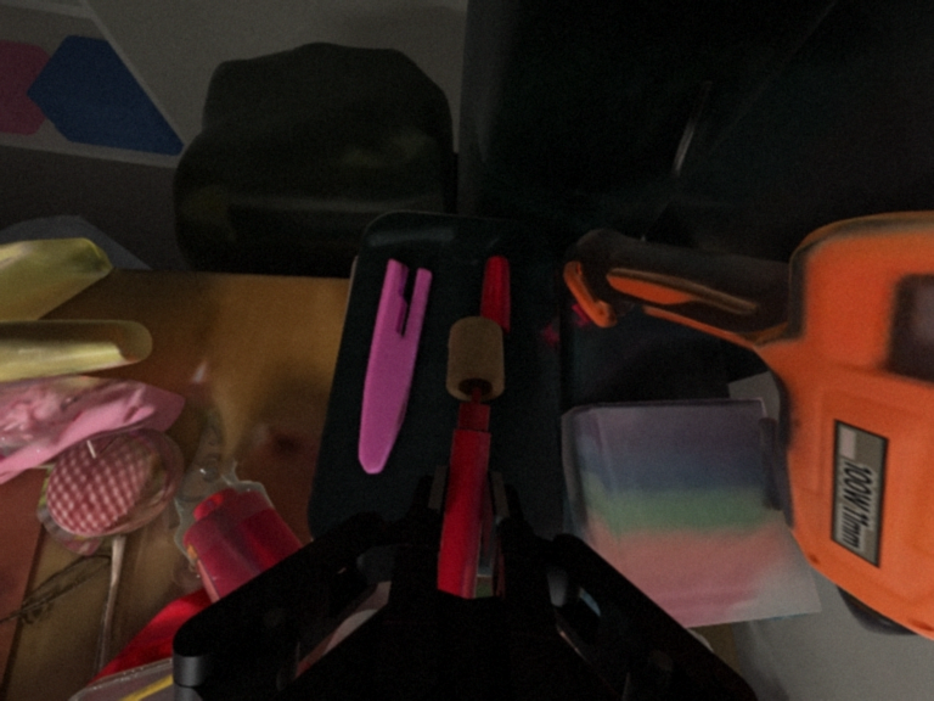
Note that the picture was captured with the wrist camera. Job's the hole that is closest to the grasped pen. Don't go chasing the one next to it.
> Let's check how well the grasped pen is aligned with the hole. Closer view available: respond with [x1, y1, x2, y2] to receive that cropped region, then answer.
[380, 340, 550, 510]
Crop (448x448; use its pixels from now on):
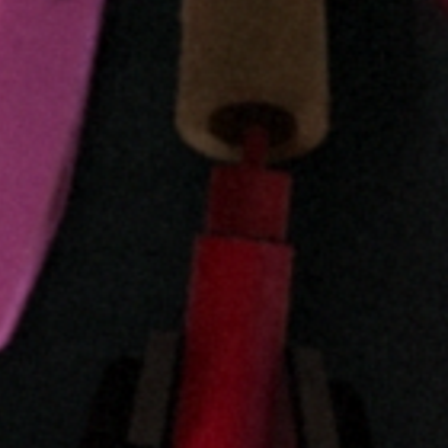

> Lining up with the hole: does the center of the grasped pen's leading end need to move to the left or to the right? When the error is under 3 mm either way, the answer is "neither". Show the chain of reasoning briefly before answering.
Leading end at [256, 125], hole at [252, 126]
Gap along the axis ≈ 0.9 mm
Pushed straight in, it lands at [256, 122]
Its miss has a component of 4.1 px to the right
Scale that way ≈ 5.07 px/mm
Offset = 4.1 / 5.07 = 0.8 mm
Answer: neither

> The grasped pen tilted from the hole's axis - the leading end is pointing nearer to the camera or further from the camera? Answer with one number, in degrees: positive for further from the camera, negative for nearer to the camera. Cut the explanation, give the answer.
-25
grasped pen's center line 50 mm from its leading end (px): [227, 394]
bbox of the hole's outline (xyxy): [206, 101, 298, 149]
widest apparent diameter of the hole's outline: 92 px
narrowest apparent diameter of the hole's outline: 48 px
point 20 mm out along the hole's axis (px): [250, 219]
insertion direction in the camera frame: [0.03, -0.80, 0.60]
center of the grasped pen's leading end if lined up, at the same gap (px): [252, 130]
